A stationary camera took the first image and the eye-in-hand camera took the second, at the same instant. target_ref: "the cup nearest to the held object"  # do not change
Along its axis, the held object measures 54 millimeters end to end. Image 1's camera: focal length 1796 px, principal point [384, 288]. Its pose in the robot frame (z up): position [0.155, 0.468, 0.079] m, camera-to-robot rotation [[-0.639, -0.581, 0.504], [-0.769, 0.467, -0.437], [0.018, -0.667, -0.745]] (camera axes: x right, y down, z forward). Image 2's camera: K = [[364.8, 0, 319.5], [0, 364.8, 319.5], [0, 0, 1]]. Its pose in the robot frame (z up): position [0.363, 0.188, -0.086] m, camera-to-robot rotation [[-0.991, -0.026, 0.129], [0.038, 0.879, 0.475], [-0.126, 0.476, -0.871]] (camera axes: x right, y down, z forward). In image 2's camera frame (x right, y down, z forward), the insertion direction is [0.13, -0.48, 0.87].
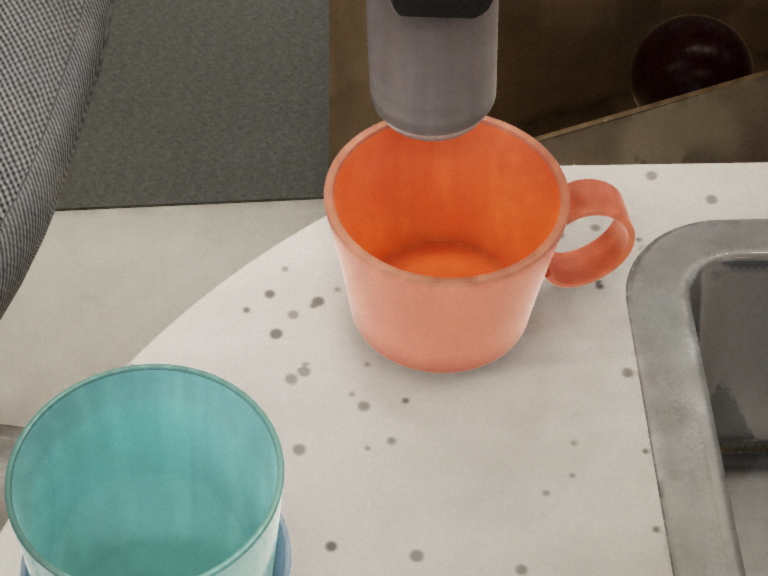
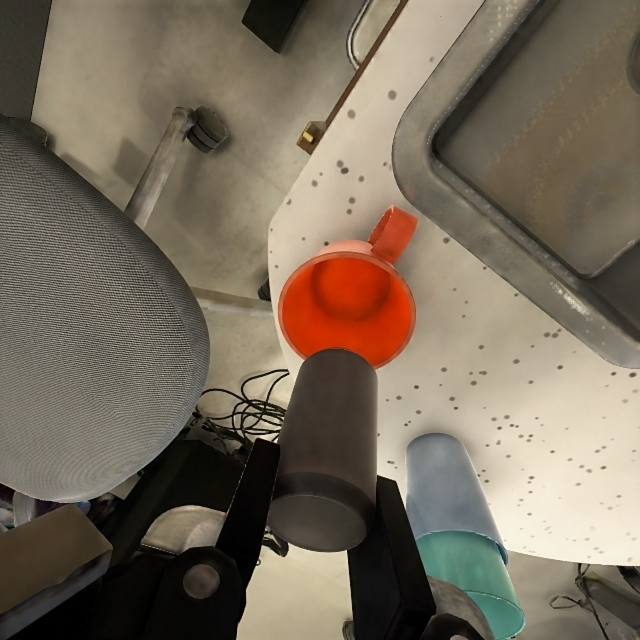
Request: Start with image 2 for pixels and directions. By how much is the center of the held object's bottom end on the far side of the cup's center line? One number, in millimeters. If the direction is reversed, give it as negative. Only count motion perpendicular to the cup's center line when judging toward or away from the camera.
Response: 5.7
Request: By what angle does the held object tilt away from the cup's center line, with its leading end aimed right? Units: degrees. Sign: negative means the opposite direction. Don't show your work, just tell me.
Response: 1
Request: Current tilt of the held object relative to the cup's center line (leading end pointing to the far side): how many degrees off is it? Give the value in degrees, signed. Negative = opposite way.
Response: -3
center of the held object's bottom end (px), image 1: [433, 104]
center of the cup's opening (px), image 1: [447, 192]
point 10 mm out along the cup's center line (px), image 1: [448, 161]
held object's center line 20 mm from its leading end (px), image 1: [432, 35]
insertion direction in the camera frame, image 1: [-0.02, 0.67, 0.75]
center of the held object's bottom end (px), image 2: [338, 374]
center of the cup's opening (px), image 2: [345, 319]
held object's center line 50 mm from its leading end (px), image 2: [317, 508]
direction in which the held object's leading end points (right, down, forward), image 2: [0.14, -0.51, 0.85]
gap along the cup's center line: 31.0 mm
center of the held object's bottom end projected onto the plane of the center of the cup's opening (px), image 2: [344, 330]
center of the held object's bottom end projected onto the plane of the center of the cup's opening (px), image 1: [428, 202]
